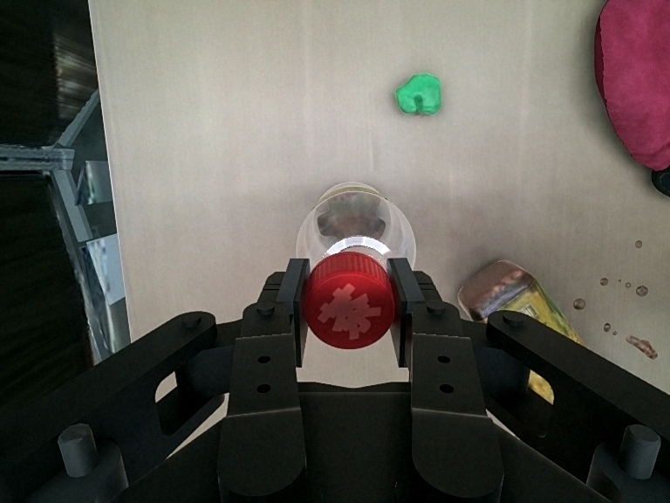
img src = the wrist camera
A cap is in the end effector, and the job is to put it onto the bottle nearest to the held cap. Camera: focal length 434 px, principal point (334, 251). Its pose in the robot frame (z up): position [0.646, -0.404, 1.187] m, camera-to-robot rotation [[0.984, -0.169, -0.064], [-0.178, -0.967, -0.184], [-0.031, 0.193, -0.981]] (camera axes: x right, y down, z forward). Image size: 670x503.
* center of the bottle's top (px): (359, 286)
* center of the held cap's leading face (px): (348, 290)
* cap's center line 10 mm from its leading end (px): (349, 304)
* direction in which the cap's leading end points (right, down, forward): [0.01, -0.37, 0.93]
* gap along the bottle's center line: 5 mm
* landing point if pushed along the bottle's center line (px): (348, 286)
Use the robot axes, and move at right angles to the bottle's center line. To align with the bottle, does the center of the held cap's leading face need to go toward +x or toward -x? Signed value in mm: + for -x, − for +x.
-4
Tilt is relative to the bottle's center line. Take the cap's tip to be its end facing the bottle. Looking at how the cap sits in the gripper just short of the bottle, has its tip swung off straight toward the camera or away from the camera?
Its tip has swung 11° toward the camera.
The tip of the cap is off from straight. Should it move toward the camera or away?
away
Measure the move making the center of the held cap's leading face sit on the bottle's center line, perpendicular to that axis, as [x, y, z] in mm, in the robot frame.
[4.0, -0.8, 0.0]
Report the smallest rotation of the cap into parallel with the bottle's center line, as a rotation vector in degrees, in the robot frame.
[-11, 1, 0]
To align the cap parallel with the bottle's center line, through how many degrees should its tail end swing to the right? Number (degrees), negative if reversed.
0
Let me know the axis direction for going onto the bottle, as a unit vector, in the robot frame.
[0.00, 0.00, -1.00]
